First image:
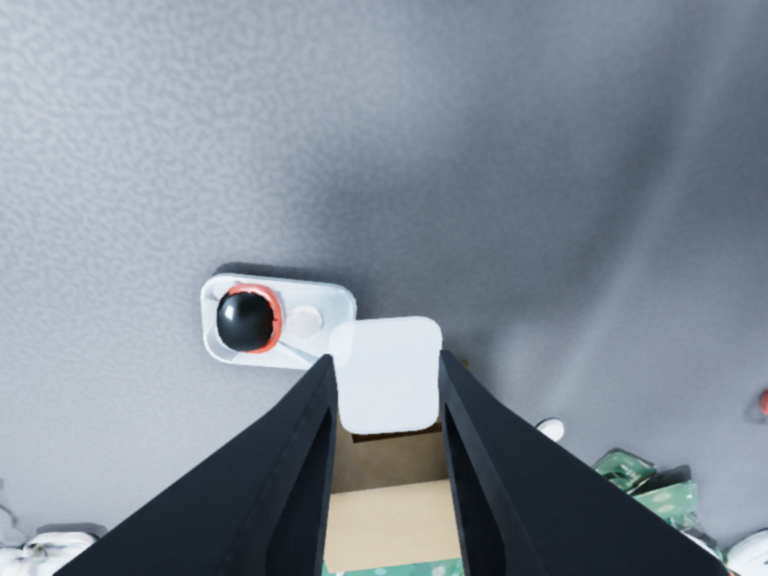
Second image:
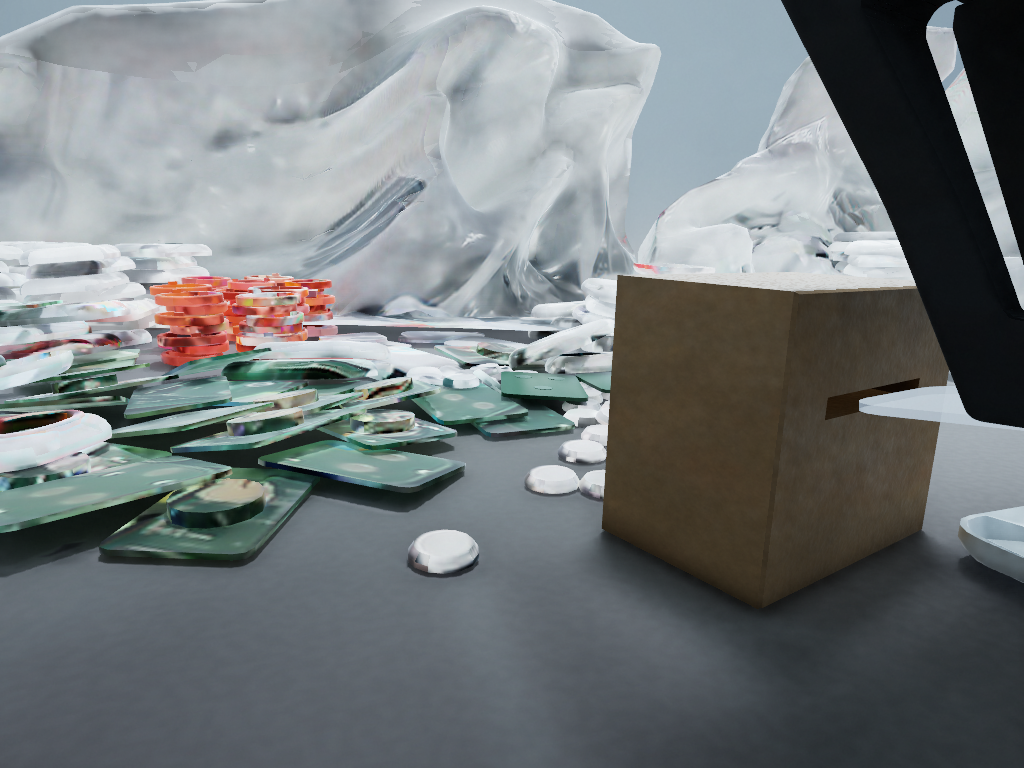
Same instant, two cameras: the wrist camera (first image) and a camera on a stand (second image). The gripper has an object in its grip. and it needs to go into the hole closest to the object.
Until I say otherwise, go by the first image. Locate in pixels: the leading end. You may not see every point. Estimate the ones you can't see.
(390, 430)
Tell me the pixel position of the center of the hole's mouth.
(400, 432)
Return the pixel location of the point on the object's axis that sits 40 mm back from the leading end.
(385, 340)
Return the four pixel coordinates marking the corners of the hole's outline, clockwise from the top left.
(351, 434), (449, 421), (452, 430), (350, 443)
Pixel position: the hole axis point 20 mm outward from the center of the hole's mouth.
(392, 385)
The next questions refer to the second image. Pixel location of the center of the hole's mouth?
(875, 397)
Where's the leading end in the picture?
(893, 396)
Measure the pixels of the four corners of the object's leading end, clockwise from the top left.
(851, 400), (931, 385), (931, 393), (851, 409)
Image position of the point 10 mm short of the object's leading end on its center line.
(950, 401)
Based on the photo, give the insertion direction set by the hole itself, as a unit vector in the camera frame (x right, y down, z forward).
[-0.59, -0.19, 0.79]
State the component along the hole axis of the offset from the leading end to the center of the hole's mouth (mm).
1.5 mm
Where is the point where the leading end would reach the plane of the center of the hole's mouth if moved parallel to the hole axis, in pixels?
(884, 395)
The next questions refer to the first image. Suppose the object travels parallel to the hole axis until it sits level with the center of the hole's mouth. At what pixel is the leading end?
(391, 433)
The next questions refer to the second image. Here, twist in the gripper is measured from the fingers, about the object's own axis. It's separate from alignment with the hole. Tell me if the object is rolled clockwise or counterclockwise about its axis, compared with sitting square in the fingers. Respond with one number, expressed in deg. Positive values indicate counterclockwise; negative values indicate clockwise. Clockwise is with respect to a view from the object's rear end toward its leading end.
3
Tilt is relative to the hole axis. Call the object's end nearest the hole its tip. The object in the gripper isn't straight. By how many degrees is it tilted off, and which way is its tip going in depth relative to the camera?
7°, tip away from the camera
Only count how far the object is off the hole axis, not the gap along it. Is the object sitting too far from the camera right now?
Yes
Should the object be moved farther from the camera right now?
No
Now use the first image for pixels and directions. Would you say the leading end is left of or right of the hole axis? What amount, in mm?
Left, 3.3 mm
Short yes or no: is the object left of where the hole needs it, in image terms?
Yes
